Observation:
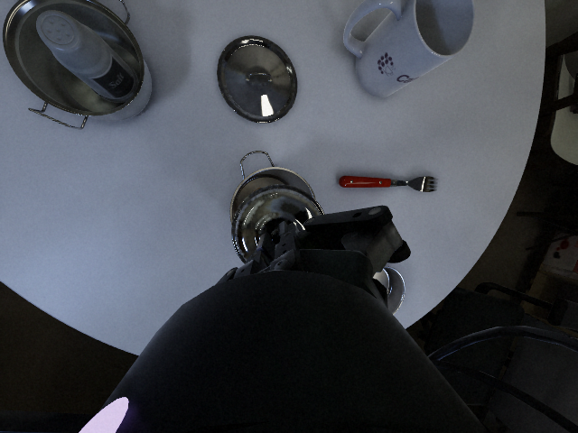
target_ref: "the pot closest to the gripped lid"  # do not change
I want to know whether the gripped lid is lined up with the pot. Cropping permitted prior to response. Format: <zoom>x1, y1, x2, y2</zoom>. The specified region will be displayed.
<zoom>130, 70, 370, 310</zoom>
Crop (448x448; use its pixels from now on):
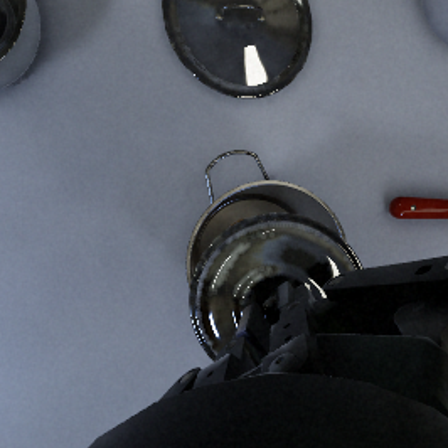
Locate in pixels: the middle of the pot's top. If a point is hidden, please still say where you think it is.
(272, 265)
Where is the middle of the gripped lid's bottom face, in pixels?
(279, 304)
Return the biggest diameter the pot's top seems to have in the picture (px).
167 px
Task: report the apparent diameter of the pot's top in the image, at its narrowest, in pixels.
162 px
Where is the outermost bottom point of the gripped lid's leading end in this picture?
(280, 389)
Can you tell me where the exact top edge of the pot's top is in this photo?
(271, 179)
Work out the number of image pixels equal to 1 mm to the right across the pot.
1.7
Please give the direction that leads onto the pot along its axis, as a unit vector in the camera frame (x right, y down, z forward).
[-0.26, -0.14, 0.96]
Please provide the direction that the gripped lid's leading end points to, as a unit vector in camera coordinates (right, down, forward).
[0.01, -0.14, 0.99]
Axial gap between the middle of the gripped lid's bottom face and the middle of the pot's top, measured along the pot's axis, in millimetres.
Unclear when looking along the axis: probably 3 to 25 mm. A look from the side would help.
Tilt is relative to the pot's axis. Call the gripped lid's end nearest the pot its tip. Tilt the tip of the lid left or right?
Left
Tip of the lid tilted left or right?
Right
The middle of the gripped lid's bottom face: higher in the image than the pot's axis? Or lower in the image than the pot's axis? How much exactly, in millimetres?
lower, 18 mm
